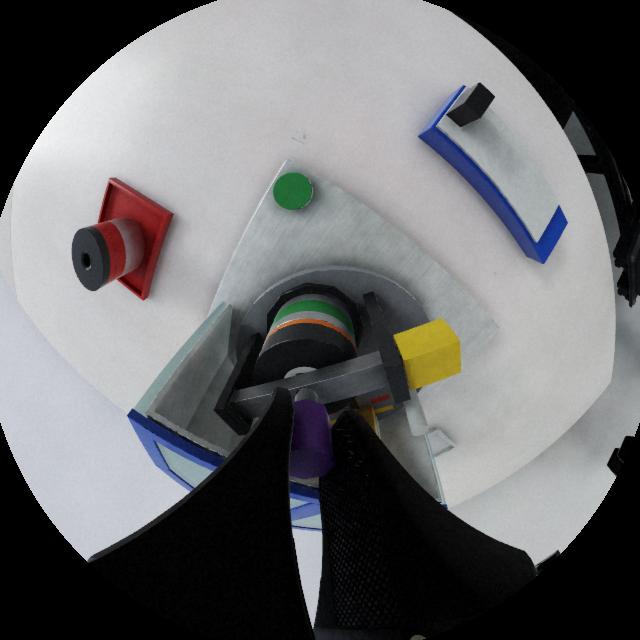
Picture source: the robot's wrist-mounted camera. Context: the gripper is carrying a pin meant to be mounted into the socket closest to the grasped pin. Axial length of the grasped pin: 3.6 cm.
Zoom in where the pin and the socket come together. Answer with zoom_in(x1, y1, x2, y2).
zoom_in(250, 330, 370, 450)
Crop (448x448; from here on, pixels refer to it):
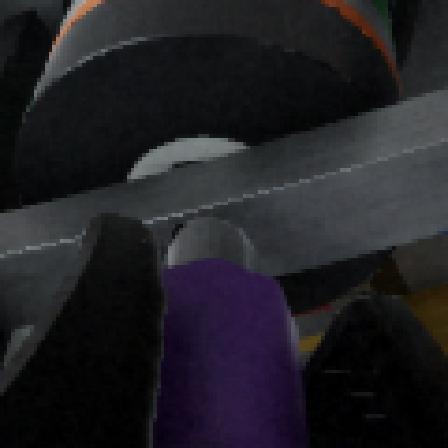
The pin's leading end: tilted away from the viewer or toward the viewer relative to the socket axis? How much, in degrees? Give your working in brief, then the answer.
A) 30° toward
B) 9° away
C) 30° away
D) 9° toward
If it were straight, the pin would be seen about 47° from end-on
It's seen about 38° from end-on
Its rear end leans 47 - 38 = 9° toward the viewer, so its leading end points away from the viewer
=> B
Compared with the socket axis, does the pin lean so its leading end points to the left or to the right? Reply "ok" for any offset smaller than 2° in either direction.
Left
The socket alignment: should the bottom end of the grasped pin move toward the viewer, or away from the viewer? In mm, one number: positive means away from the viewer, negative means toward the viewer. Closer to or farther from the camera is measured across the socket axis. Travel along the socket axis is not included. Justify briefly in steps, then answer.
Leading end at (208, 235), socket at (206, 253)
Gap along the axis ≈ 3.8 mm
Pushed straight in, it lands at (211, 211)
Its miss has a component of 42.0 px toward the viewer
Scale that way ≈ 5.81 px/mm
Offset = 42.0 / 5.81 = 7.2 mm
=> +7.2
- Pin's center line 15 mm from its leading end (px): (207, 329)
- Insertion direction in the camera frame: [0.05, -0.48, 0.88]
